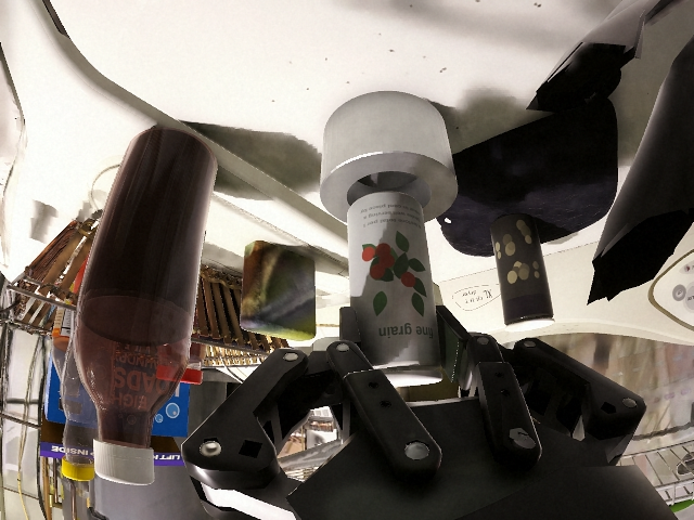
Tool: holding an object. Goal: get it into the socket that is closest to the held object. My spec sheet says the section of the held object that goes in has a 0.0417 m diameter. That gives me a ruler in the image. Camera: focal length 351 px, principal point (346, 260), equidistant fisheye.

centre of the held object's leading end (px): (384, 211)
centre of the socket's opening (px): (389, 197)
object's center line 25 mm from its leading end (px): (387, 252)
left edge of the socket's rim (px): (346, 199)
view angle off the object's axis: 58 degrees
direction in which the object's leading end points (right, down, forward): [-0.01, -0.91, 0.41]
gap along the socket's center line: 3.4 mm
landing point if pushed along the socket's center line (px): (384, 205)
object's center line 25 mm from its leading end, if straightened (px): (386, 252)

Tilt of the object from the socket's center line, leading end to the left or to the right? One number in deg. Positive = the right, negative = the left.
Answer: -1

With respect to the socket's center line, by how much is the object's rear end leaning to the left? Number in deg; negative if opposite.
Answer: -1

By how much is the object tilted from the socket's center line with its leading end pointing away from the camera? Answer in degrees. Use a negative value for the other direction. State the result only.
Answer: 0

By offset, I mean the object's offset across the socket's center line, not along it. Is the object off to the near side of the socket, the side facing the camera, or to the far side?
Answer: far

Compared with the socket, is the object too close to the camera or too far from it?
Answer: Too far
